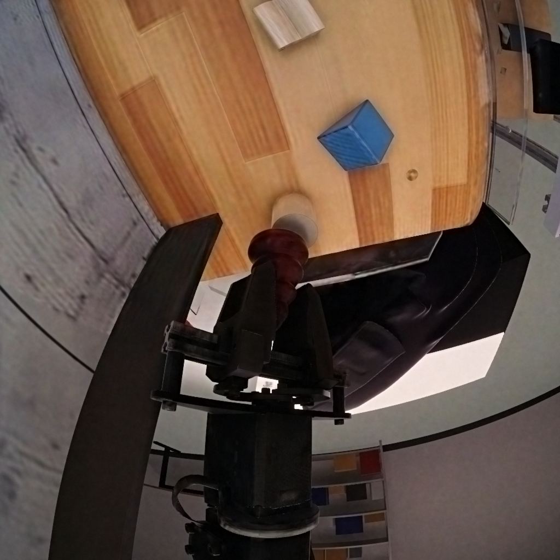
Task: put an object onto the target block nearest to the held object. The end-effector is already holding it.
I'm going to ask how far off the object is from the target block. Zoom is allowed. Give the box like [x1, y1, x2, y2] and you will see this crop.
[230, 180, 350, 300]
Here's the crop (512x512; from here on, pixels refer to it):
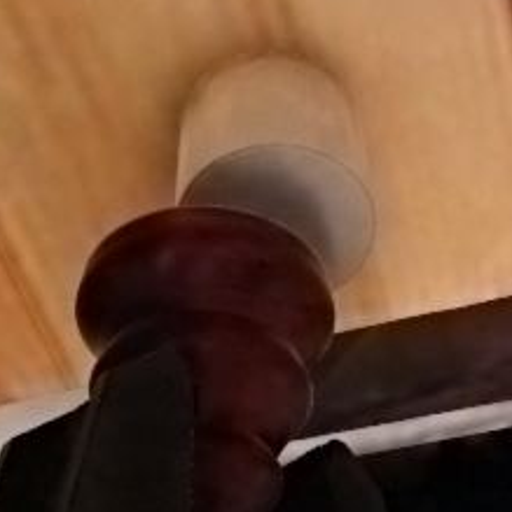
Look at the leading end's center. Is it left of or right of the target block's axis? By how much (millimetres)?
left, 9.3 mm
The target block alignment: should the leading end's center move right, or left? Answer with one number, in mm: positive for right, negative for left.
9.3
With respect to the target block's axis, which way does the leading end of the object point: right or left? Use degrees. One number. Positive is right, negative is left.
2
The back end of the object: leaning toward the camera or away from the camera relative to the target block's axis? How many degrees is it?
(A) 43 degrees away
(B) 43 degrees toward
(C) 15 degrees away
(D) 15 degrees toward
C
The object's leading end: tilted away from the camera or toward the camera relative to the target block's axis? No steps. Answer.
toward
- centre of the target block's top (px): (275,231)
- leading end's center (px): (207,271)
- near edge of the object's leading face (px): (202,195)
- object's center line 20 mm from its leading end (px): (200,398)
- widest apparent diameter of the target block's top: 204 px
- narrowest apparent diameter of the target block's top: 164 px
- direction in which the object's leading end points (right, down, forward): [0.04, -0.86, 0.51]
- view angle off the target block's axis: 35 degrees
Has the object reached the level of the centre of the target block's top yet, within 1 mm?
no
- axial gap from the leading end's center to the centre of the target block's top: 10.4 mm
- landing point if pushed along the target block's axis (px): (208,227)
